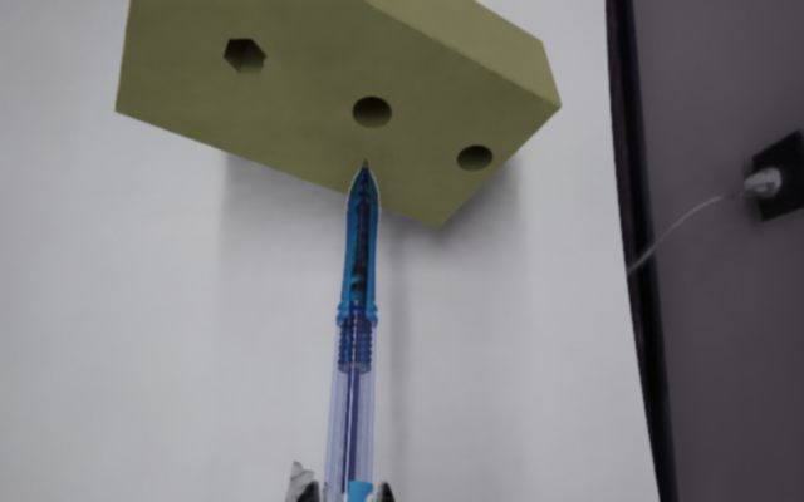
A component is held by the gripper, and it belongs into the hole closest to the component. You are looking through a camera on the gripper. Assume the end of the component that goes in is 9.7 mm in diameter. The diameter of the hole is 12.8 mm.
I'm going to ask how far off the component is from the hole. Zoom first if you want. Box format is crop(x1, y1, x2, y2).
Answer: crop(250, 30, 450, 230)
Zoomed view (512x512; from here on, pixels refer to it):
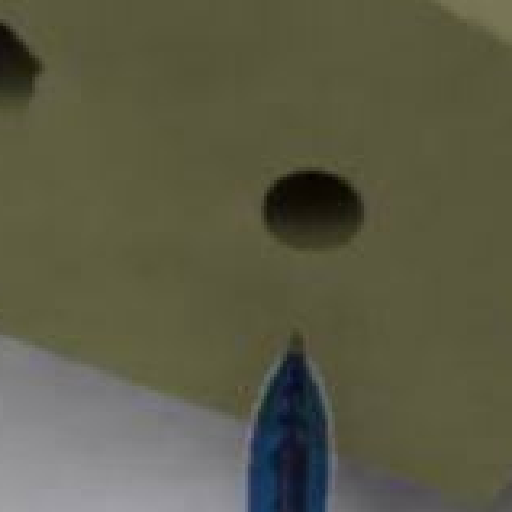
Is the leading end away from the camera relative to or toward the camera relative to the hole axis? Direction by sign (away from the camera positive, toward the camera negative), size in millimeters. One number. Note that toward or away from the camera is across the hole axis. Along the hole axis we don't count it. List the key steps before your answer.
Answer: Leading end at [296, 332], hole at [312, 212]
Gap along the axis ≈ 17.6 mm
Pushed straight in, it lands at [300, 236]
Its miss has a component of 23.9 px away from the camera
Scale that way ≈ 6.27 px/mm
Offset = 23.9 / 6.27 = 3.8 mm
=> 3.8
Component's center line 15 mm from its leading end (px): [291, 426]
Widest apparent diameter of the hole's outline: 101 px
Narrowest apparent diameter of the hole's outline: 81 px
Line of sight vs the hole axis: 39°
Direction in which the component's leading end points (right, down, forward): [0.00, -0.82, 0.57]
